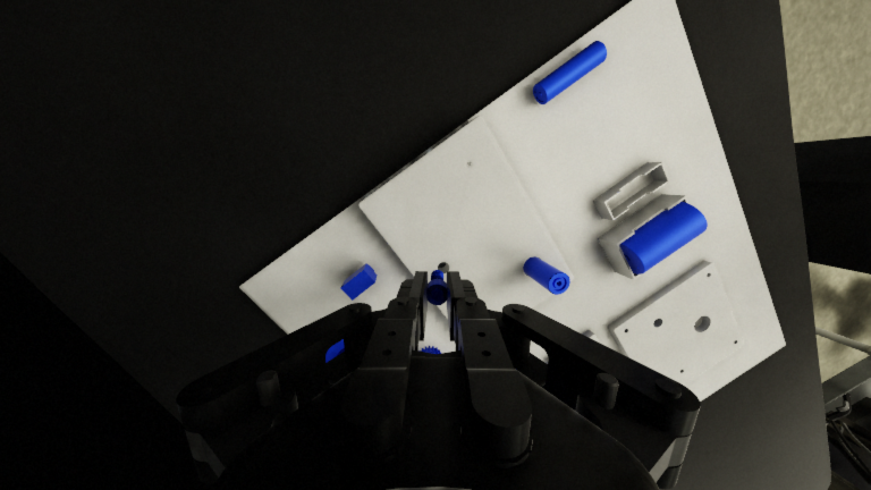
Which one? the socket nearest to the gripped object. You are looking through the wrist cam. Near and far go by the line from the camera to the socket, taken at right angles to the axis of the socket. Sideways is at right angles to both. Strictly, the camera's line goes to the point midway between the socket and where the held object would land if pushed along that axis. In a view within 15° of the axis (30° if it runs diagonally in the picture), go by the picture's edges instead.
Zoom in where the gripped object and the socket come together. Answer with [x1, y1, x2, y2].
[380, 230, 500, 350]
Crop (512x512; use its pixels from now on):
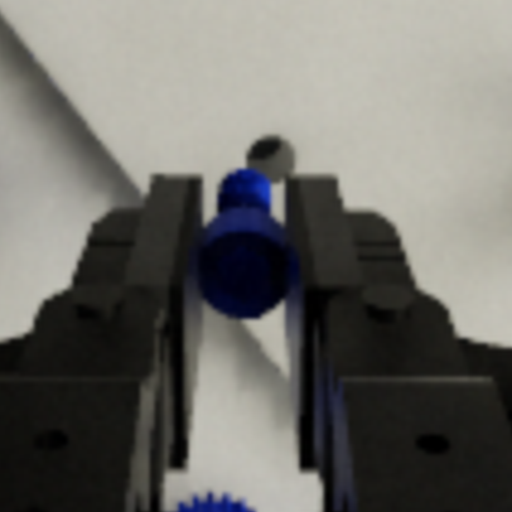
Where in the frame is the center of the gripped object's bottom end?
(244, 193)
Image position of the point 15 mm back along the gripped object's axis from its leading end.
(244, 233)
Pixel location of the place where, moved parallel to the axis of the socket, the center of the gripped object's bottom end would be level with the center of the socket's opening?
(222, 136)
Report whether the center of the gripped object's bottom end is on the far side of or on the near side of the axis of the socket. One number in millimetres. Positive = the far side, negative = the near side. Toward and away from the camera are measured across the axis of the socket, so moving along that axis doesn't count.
-8.0
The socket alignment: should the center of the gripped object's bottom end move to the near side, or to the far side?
far side
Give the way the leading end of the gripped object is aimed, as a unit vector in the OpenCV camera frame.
[0.01, -0.27, 0.96]
